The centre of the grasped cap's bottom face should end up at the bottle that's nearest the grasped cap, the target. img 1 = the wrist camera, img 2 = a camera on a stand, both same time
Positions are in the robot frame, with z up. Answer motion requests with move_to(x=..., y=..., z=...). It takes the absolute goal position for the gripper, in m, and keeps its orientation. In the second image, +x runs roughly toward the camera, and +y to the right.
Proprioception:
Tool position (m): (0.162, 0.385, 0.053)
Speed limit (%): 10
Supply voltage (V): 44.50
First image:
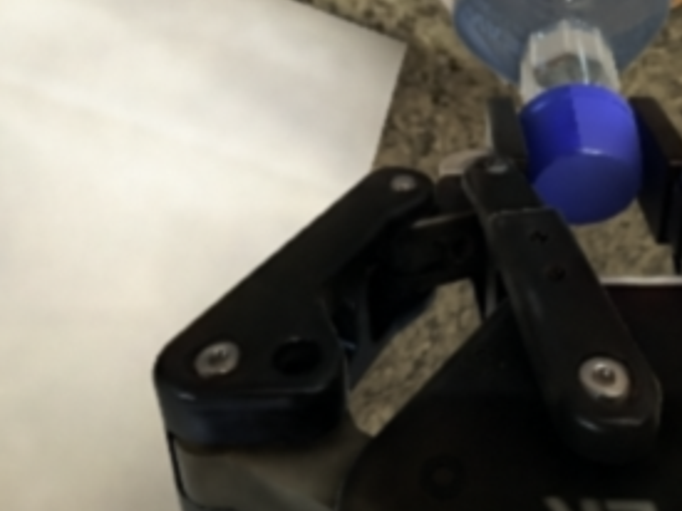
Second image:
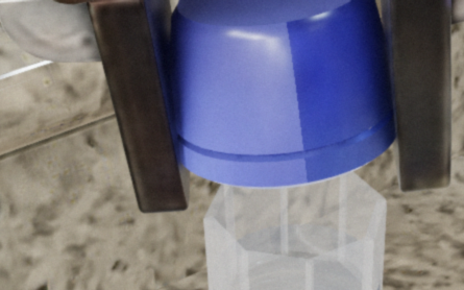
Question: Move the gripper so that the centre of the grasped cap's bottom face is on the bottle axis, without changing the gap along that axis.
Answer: move_to(x=0.169, y=0.385, z=0.053)
